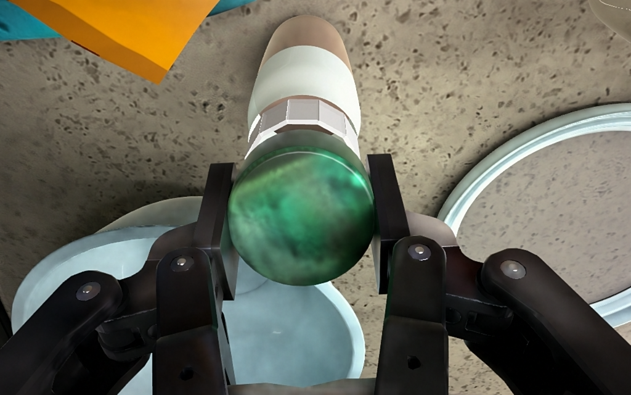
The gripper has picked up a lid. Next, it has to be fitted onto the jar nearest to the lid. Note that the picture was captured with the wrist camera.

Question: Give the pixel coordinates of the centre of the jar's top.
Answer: (302, 171)
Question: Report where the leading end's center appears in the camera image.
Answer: (302, 197)
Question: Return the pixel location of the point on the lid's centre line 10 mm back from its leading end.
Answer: (302, 210)
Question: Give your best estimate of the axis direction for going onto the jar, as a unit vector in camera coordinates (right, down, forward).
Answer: [0.00, -0.59, 0.81]
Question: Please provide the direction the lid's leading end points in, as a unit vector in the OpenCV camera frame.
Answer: [-0.01, -0.38, 0.93]
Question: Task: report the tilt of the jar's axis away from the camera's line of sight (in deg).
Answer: 33
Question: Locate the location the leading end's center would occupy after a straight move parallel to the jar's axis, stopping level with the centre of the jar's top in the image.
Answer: (303, 183)
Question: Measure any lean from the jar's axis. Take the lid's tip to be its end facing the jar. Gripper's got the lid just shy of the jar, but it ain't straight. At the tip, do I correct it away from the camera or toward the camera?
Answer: Toward
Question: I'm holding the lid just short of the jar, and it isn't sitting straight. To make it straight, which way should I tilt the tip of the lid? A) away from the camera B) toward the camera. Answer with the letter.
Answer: B
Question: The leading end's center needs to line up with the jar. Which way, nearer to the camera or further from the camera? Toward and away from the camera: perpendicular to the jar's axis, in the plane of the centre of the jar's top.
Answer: Nearer
